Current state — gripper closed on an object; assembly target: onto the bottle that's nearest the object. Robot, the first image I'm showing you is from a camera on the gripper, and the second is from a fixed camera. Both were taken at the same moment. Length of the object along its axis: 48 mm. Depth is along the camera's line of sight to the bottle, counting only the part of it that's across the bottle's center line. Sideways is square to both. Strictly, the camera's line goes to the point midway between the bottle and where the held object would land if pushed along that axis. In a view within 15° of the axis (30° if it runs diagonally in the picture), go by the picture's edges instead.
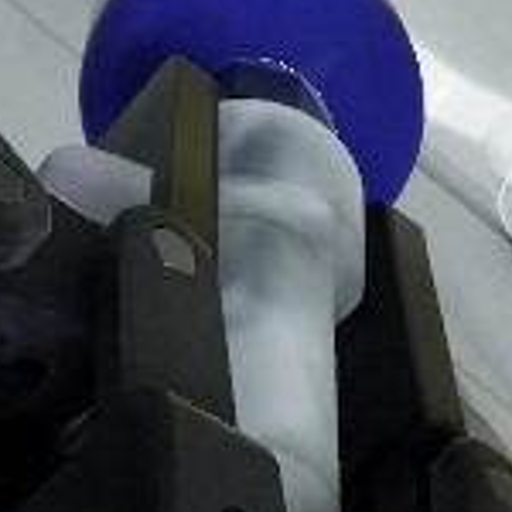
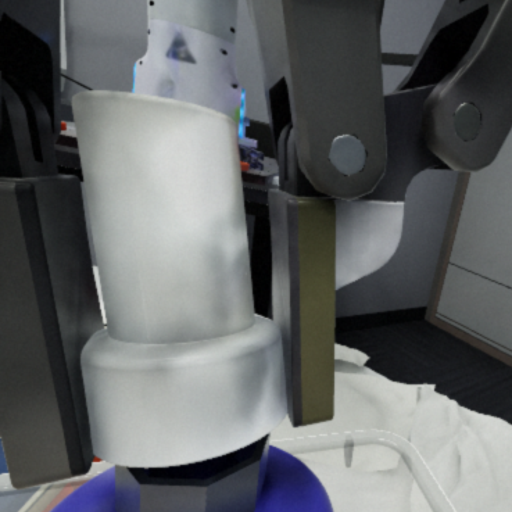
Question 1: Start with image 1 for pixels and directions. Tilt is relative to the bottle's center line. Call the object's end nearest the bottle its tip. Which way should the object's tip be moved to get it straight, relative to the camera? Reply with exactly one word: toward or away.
away

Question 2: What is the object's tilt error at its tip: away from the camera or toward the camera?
The tip is off by 12° toward the camera.

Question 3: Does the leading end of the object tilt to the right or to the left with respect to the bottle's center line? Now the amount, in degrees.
right, 1 deg

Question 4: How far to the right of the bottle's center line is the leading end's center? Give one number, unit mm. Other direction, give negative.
0.5

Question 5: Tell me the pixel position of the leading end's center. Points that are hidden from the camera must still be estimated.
[251, 190]

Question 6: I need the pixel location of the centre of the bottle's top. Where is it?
[248, 175]

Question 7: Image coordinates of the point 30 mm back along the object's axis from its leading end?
[236, 370]

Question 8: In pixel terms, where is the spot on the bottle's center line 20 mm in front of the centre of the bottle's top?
[244, 252]

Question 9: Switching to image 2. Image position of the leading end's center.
[199, 418]

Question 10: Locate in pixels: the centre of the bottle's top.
[200, 438]

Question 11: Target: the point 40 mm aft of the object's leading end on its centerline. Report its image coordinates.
[179, 168]

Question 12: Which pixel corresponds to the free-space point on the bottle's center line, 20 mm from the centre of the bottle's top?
[207, 333]

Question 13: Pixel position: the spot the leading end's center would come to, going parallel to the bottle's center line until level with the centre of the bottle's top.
[198, 440]

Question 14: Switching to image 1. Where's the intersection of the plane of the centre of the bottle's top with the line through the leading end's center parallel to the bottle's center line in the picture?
[252, 174]
